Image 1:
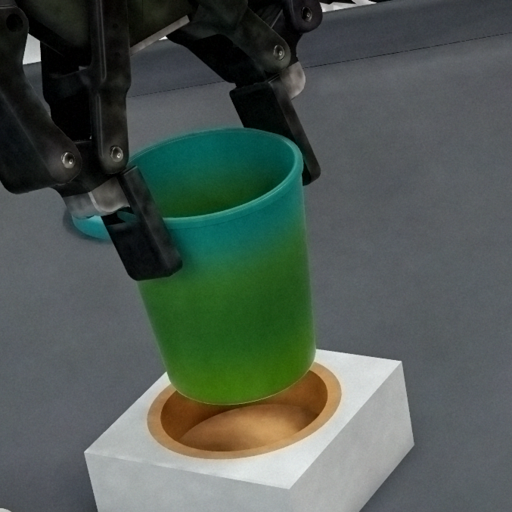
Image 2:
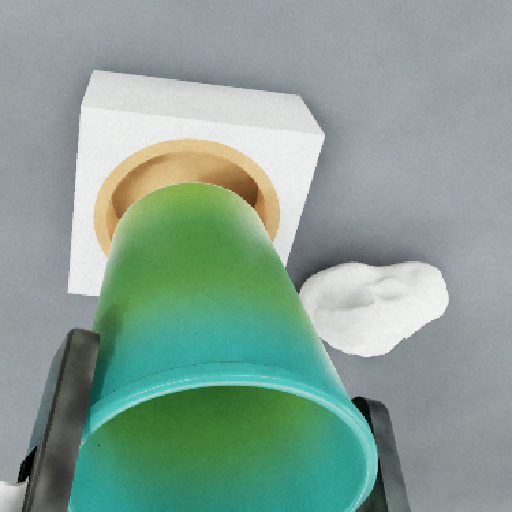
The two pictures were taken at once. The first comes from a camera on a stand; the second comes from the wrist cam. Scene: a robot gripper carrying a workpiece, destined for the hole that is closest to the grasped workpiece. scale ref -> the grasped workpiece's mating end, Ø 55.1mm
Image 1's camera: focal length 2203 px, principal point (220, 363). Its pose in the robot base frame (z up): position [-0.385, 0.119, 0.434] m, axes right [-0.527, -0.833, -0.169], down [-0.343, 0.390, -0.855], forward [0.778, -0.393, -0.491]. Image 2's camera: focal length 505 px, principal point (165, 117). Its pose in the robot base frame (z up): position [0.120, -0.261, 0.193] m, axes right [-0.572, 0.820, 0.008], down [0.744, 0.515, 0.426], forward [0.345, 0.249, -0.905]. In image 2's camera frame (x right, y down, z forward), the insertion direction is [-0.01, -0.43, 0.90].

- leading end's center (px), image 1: (243, 366)
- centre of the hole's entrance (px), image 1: (243, 404)
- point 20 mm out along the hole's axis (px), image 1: (234, 356)
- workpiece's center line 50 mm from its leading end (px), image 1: (217, 241)
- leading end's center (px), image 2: (188, 244)
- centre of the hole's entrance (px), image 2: (186, 221)
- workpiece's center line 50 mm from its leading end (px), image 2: (203, 373)
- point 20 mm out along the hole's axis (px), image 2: (189, 258)
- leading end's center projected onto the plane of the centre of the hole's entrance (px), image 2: (186, 216)
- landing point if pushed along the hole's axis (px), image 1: (250, 405)
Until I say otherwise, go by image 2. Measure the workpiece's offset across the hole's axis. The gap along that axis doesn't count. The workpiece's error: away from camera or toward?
Toward the camera.
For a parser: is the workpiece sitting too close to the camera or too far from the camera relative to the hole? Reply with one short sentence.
It is too close to the camera.
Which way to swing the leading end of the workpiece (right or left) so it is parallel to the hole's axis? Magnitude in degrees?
right, 1.4°
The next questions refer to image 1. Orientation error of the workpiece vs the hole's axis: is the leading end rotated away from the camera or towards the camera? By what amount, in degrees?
away, 1.3°
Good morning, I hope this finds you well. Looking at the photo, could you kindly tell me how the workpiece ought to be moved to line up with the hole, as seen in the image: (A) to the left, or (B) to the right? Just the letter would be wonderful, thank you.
A
